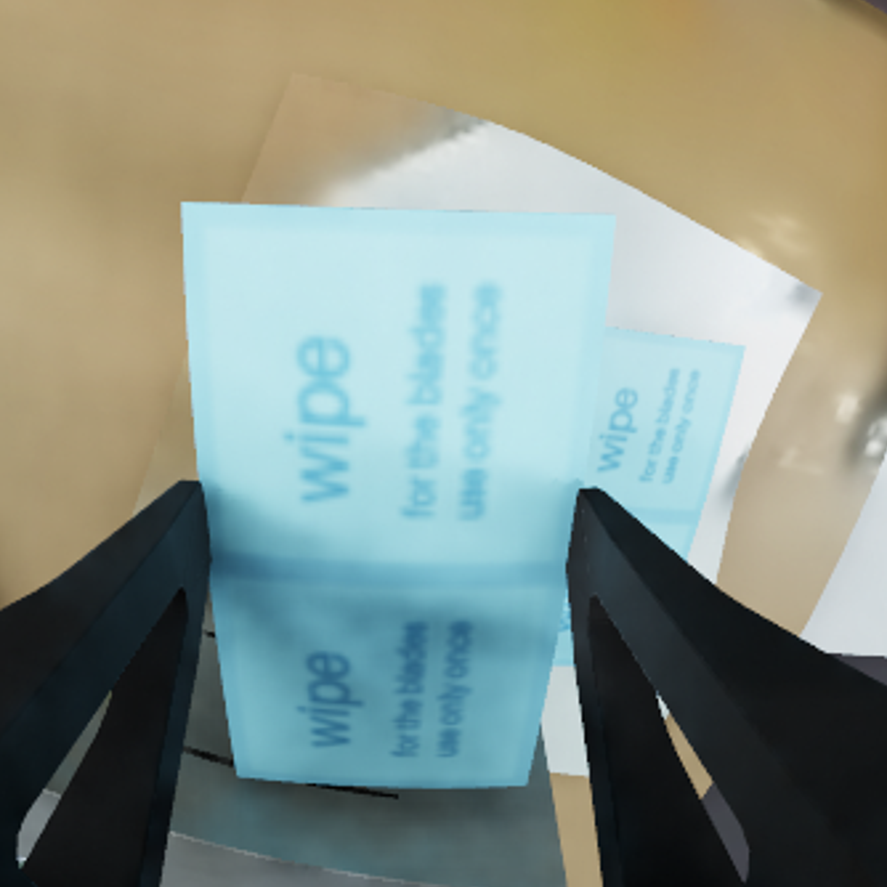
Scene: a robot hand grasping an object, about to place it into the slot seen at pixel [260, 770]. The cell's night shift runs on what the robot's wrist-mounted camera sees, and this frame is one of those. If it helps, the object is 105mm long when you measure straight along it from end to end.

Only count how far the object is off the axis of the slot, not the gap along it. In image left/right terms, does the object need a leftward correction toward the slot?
Yes
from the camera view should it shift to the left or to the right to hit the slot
to the left
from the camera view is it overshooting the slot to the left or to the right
to the right
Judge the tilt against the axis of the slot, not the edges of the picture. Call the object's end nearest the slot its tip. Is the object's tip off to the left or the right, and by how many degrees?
The right, 15°
